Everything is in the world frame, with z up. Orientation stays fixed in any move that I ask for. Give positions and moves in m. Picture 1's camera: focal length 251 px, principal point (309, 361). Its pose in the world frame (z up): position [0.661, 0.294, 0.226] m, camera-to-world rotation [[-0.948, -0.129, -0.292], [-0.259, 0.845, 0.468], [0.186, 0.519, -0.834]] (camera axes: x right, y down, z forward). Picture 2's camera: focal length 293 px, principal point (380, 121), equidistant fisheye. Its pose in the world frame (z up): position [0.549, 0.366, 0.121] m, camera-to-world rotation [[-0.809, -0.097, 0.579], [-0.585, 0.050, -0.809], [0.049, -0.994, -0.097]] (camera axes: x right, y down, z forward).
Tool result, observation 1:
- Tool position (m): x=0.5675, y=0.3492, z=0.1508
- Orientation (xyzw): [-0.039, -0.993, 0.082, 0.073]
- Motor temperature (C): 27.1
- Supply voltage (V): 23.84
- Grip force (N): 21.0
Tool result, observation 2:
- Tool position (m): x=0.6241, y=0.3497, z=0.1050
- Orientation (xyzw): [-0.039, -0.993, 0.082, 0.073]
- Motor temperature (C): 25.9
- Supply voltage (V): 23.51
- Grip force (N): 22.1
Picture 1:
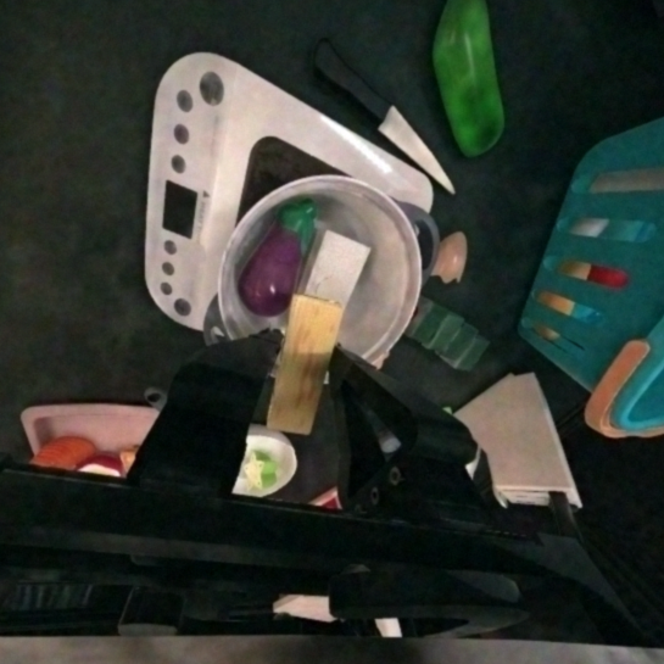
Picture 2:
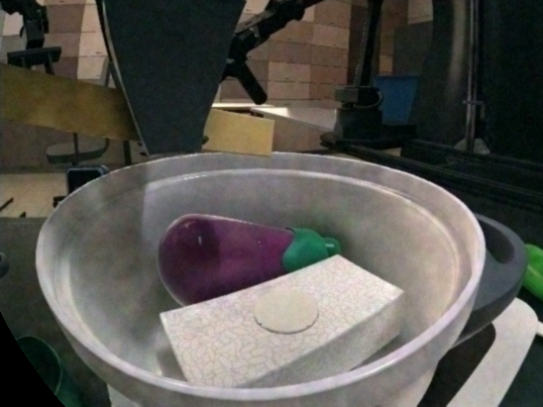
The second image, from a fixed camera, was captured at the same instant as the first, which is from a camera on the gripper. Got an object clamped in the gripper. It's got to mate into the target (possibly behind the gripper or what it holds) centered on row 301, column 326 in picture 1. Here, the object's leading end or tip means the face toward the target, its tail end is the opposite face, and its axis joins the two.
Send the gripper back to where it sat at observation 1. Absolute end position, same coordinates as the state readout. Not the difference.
x=0.5675, y=0.3492, z=0.1508

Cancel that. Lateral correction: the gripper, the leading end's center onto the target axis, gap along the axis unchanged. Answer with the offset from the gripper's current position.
x=-0.0093, y=-0.0329, z=0.0000

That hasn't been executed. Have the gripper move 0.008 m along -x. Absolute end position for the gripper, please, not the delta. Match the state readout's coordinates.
x=0.6161, y=0.3497, z=0.1050
